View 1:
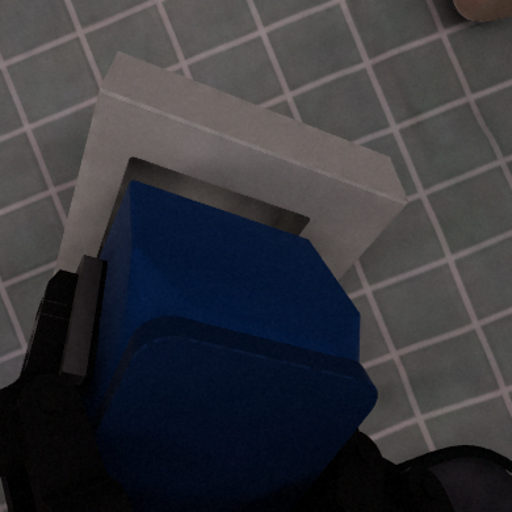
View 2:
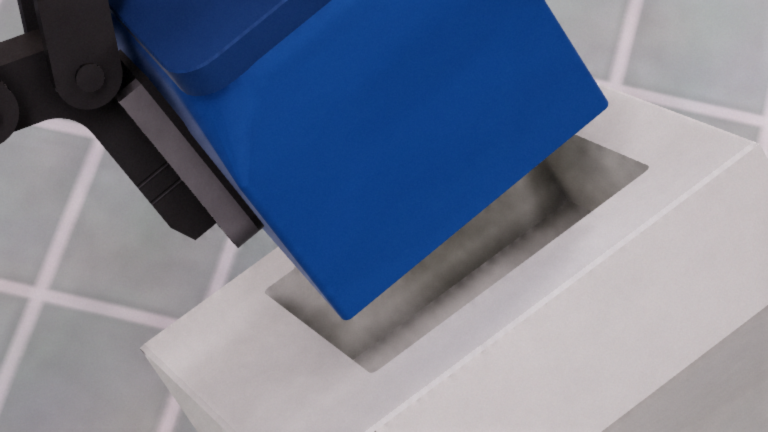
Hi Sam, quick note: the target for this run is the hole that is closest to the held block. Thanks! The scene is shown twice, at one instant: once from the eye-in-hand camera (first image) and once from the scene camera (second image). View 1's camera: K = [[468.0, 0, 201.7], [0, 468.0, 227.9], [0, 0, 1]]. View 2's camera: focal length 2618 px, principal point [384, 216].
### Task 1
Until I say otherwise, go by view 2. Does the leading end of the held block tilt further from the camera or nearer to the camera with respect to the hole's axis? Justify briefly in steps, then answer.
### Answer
If it were straight, the held block would be seen about 70° from end-on
It's seen about 52° from end-on
Its rear end leans 70 - 52 = 18° nearer to the camera, so its leading end points further from the camera
=> Further
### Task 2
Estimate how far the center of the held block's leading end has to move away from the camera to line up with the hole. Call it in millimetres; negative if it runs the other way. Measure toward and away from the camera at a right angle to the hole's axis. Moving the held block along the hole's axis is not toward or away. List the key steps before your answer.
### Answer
View 2: leading end at [403, 139], hole at [447, 232]
View 1: leading end at [187, 289], hole at [191, 251]
Let g be the gap along the axis, d the offset away from view 2's camera, and s the offset to the right in view 2
s ≈ 2.1 mm
In view 2 it looks 19.2 mm out along the axis: 0.92 g + 0.38 d = 19.2
In view 1 it looks 0.1 mm across the axis (right is positive): -0.46 d - 0.89 s = 0.1
Solving: g = 22.6 mm, d = -4.3 mm
=> 4.3
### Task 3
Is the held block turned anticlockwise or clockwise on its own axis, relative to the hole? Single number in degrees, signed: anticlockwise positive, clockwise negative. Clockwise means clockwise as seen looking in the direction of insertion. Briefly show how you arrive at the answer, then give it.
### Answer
Across its leading end, its midline runs from [276, 244] to [529, 36]
Matched to the hole, that would run from [280, 249] to [524, 32]
So it's rolled about 4° clockwise
=> -4
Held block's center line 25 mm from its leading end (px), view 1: [198, 342]
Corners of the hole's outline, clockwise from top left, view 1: [130, 155], [311, 218], [235, 321], [88, 279]
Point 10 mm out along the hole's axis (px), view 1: [189, 271]
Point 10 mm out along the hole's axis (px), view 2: [422, 191]
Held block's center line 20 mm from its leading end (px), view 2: [353, 69]
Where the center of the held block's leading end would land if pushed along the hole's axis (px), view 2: [461, 233]
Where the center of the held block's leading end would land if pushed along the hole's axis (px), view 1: [192, 242]
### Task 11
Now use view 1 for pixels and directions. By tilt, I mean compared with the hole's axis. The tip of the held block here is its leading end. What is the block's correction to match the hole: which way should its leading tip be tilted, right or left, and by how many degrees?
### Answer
Right, 11 degrees
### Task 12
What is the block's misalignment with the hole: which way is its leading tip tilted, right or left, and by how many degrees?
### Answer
Left, 11 degrees
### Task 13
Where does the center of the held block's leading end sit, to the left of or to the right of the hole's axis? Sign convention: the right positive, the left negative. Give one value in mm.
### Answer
0.1
